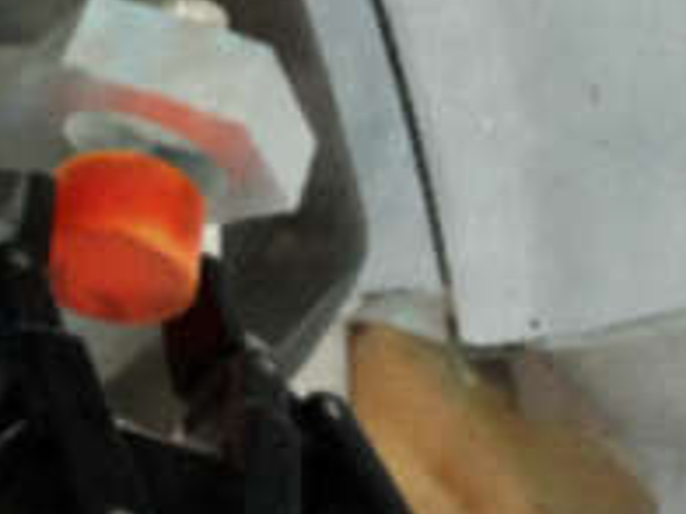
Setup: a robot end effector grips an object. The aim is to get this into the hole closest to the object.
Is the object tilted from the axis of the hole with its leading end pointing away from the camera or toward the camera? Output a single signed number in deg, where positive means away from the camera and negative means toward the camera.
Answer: 21
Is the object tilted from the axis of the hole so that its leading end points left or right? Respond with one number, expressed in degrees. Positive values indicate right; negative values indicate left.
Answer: -6
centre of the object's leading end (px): (126, 205)
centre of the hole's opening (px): (145, 158)
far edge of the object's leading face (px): (112, 248)
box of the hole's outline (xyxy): [64, 110, 227, 199]
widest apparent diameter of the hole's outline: 175 px
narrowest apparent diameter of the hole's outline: 65 px
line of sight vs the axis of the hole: 68 degrees
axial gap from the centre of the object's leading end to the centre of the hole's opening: 9.0 mm
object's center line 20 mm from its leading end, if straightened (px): (99, 273)
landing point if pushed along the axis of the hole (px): (138, 175)
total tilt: 22 degrees
